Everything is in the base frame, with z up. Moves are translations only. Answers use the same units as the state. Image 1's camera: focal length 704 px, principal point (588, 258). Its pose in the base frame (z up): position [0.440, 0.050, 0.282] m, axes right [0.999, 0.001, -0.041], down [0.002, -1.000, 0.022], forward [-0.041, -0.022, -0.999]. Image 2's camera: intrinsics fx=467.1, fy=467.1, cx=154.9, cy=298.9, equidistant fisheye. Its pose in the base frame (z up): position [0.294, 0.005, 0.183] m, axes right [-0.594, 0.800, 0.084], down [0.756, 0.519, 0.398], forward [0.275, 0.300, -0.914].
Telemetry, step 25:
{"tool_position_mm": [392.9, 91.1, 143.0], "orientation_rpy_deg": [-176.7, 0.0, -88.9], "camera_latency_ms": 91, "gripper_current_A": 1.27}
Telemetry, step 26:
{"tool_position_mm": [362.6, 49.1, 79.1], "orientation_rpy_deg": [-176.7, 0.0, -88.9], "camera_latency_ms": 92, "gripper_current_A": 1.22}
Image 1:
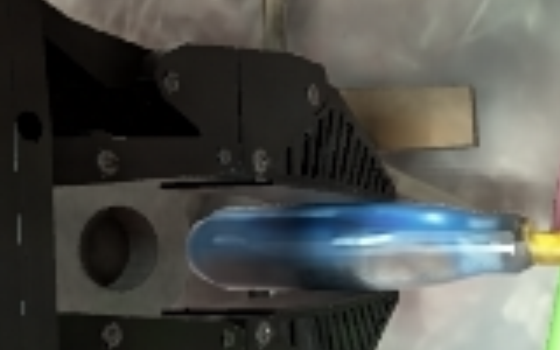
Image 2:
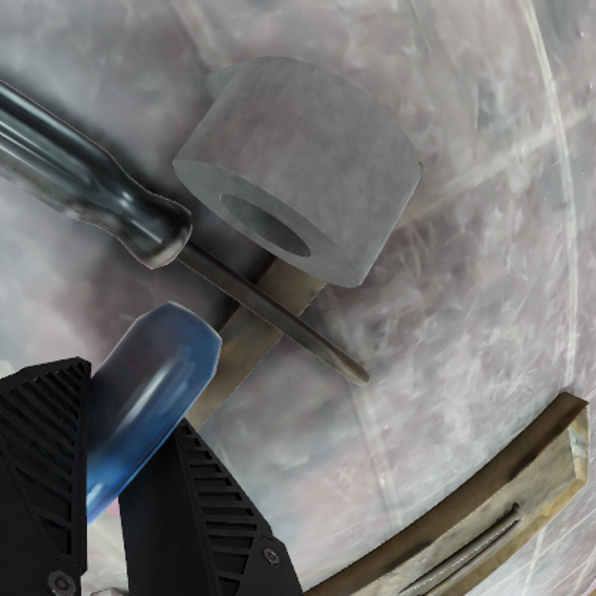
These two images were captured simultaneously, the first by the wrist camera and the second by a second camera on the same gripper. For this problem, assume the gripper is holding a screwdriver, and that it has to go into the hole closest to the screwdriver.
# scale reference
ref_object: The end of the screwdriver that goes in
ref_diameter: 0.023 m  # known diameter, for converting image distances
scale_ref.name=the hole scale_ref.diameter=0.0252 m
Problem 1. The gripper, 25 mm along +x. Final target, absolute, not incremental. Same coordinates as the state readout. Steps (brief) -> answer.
Now at [362.6, 49.1, 79.1]
Move by [25.0, 0.0, 0.0]
x: 362.6 + 25.0 = 387.6
y: 49.1 + 0.0 = 49.1
z: 79.1 + 0.0 = 79.1
So: [387.6, 49.1, 79.1]
